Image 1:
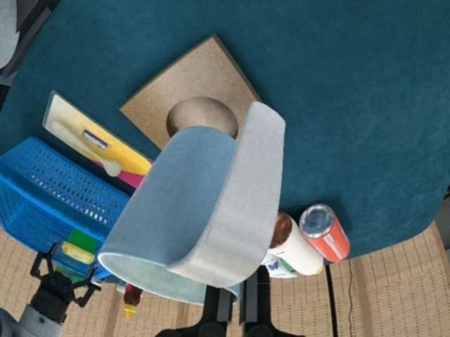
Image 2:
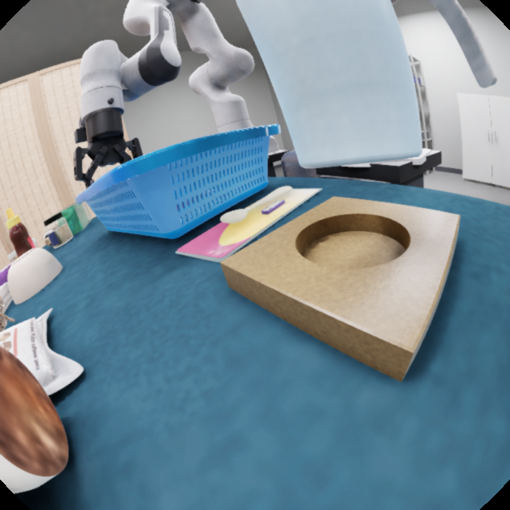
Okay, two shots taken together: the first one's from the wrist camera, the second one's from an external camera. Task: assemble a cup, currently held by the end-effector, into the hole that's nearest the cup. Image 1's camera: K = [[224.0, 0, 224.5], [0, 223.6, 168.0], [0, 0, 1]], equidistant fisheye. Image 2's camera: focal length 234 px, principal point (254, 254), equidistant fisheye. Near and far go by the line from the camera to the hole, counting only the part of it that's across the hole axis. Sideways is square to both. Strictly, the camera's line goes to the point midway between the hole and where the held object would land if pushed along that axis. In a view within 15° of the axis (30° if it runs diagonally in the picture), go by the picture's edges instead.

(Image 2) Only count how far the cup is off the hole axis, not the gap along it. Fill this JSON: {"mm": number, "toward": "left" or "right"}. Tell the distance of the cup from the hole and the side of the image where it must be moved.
{"mm": 8.7, "toward": "left"}
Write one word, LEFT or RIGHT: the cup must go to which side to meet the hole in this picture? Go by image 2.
LEFT
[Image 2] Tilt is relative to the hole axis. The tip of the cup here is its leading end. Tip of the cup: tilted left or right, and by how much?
Right by 2°
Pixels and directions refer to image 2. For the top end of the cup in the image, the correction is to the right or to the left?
right
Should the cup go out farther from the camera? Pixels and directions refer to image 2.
Yes
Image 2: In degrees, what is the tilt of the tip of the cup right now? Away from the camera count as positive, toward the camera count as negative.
-6°
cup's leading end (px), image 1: (205, 157)
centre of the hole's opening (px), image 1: (201, 128)
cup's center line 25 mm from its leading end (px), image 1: (198, 180)
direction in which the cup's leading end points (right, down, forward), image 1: [0.16, -0.70, 0.70]
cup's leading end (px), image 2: (361, 159)
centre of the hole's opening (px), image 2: (352, 235)
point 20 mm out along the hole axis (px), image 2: (350, 203)
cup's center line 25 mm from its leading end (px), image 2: (351, 111)
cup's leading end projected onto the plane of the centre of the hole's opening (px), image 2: (367, 240)
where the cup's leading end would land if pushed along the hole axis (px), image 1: (211, 125)
